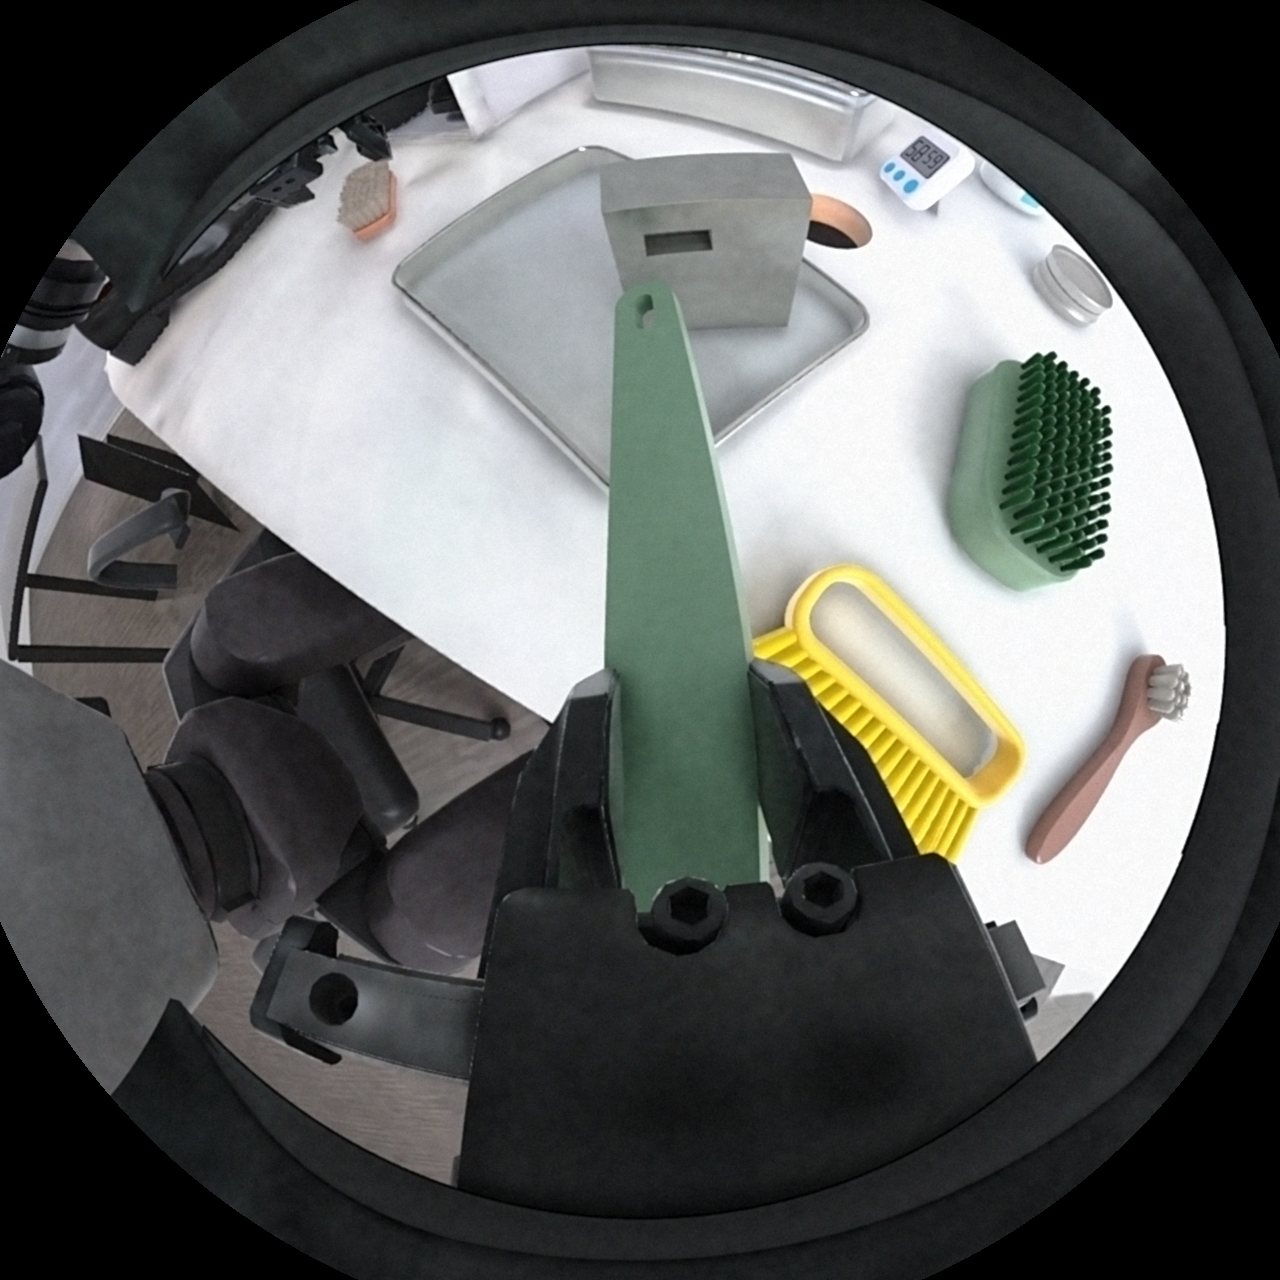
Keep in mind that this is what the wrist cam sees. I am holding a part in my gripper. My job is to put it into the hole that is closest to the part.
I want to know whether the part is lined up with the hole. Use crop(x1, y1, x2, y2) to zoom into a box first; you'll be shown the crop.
crop(470, 180, 820, 530)
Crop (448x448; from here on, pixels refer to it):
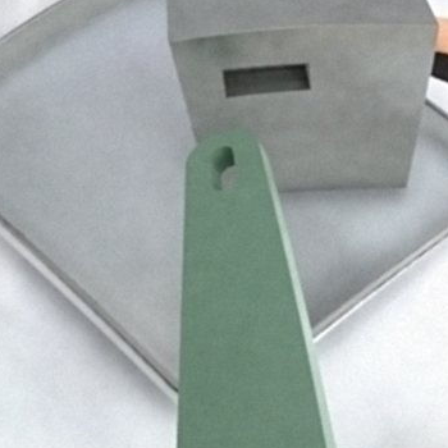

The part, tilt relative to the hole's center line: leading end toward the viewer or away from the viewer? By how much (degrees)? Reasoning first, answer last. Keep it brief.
If it were straight, the part would be seen about 47° from end-on
It's seen about 34° from end-on
Its back end leans 47 - 34 = 13° toward the viewer, so its leading end points away from the viewer
So: away, 13 degrees

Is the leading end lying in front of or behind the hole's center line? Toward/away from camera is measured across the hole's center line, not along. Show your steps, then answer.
Leading end at (224, 142), hole at (266, 79)
Gap along the axis ≈ 21.9 mm
Pushed straight in, it lands at (219, 94)
Its miss has a component of 9.7 px away from the viewer
Scale that way ≈ 2.28 px/mm
Offset = 9.7 / 2.28 = 4.3 mm
So: behind

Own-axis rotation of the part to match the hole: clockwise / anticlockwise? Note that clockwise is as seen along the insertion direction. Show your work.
Across its leading end, its midline runs from (207, 148) to (242, 136)
Matched to the hole, that would run from (206, 144) to (243, 139)
So it's rolled about 15° anticlockwise
So: clockwise

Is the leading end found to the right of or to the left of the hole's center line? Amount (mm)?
left, 14.3 mm

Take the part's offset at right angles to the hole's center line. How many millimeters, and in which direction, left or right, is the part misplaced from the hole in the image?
14.3 mm, left

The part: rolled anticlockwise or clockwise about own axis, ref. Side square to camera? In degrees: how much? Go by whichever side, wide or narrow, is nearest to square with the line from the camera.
anticlockwise, 19 degrees
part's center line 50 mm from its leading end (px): (236, 256)
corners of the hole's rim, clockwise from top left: (220, 70), (310, 62), (310, 90), (225, 98)
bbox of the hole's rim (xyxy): [220, 62, 310, 98]
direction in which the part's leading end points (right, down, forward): [-0.05, -0.96, 0.26]
